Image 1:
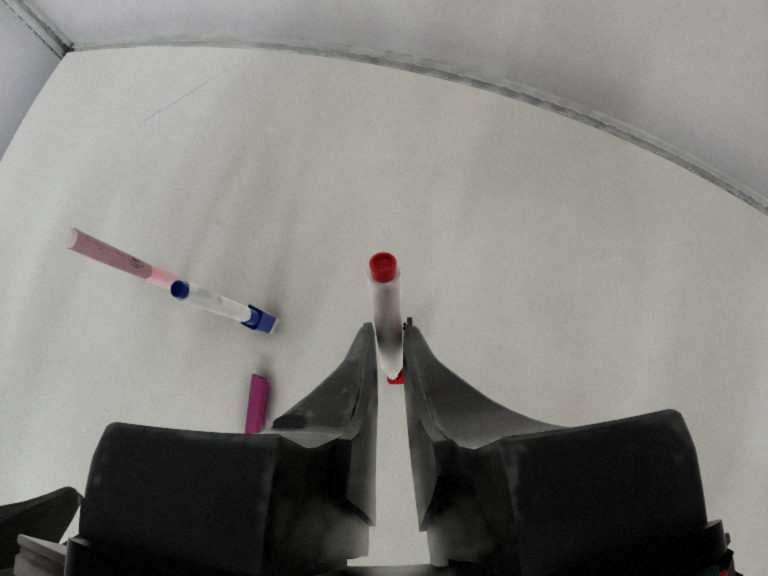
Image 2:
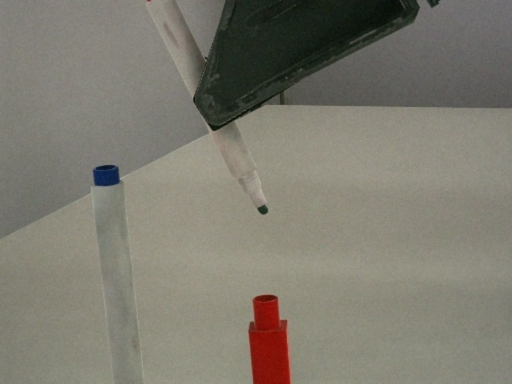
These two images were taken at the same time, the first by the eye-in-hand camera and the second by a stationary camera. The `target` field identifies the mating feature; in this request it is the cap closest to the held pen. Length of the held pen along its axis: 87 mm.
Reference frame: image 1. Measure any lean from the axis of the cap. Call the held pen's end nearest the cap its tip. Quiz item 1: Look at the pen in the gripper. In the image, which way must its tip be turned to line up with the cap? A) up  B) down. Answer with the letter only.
A
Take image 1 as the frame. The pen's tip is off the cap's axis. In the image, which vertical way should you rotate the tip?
Up
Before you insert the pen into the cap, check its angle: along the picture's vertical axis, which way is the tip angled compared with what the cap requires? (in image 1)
Down
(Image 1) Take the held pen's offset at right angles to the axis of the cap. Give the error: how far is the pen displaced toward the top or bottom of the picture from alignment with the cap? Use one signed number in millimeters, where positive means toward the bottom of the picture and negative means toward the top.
+2 mm
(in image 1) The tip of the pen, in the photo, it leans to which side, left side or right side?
left
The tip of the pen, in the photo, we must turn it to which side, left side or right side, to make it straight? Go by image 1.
right
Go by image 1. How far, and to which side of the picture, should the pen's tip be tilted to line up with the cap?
2° to the right
